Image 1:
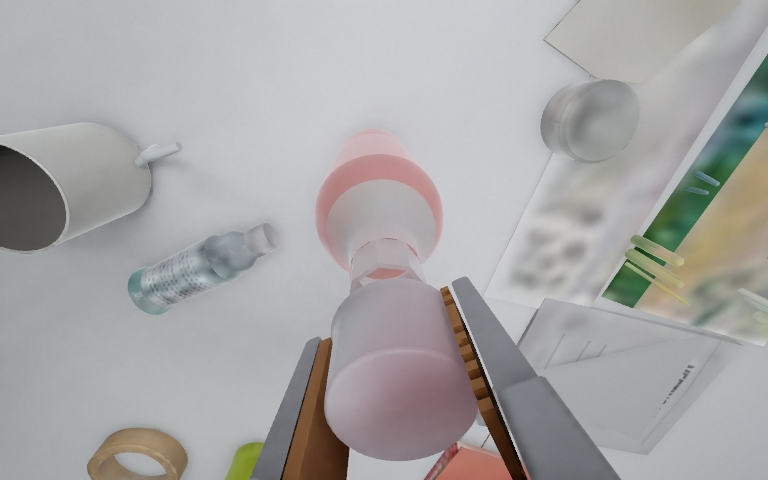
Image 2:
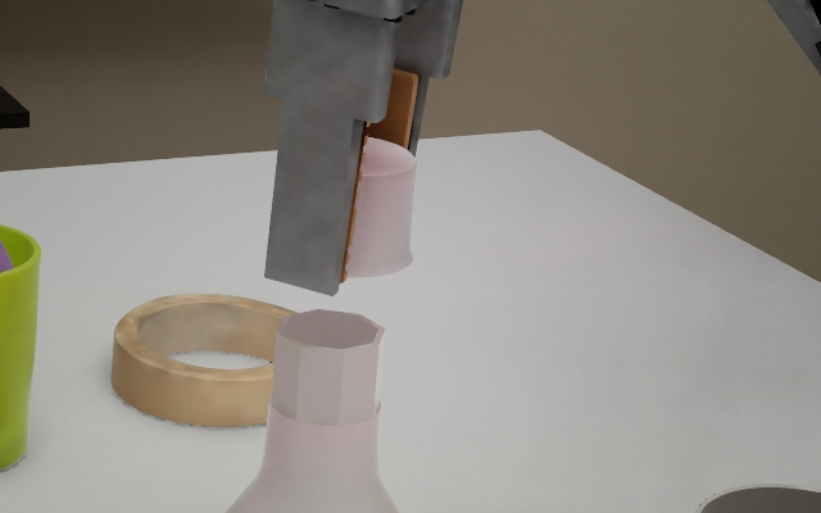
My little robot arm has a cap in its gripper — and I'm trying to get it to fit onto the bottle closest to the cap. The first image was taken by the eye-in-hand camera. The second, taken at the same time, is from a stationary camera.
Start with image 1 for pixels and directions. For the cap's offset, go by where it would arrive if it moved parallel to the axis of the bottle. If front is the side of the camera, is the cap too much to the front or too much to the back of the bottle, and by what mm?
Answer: Too much to the front, 2 mm.

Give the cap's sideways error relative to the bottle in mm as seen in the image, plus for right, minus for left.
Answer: +1 mm
